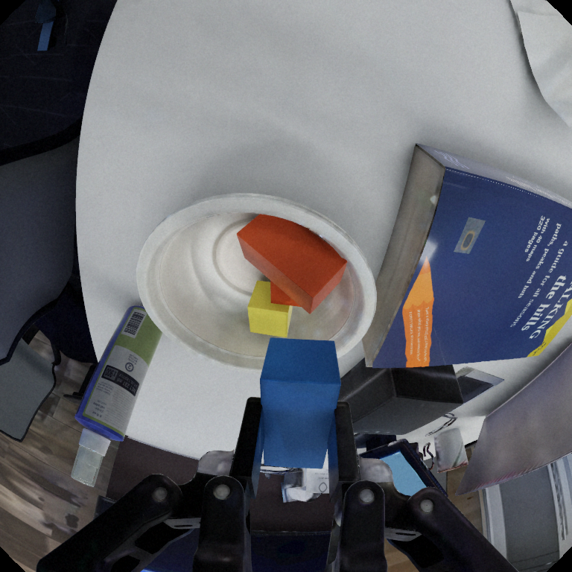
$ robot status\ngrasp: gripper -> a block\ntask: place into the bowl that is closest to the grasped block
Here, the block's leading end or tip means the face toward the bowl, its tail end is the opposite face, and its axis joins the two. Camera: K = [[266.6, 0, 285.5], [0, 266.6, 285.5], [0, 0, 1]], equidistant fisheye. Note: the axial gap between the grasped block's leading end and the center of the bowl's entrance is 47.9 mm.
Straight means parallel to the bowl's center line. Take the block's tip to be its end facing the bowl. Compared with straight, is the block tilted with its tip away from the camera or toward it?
It's tilted with its tip away from the camera.

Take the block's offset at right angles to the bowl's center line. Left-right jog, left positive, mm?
30.8 mm

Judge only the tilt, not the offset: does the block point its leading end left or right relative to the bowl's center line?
right

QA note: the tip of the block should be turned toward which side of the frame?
Left

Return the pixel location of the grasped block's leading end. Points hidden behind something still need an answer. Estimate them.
(299, 388)

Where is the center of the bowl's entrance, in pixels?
(251, 314)

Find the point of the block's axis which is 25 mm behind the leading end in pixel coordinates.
(296, 425)

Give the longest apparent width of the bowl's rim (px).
219 px

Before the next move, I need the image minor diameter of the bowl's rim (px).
153 px

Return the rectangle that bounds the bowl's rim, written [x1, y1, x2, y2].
[147, 213, 364, 370]

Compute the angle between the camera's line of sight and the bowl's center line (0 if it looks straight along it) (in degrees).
49.9 deg

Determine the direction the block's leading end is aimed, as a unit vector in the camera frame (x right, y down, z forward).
[0.07, -0.34, 0.94]

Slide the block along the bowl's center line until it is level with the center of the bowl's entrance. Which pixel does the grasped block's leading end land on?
(301, 317)
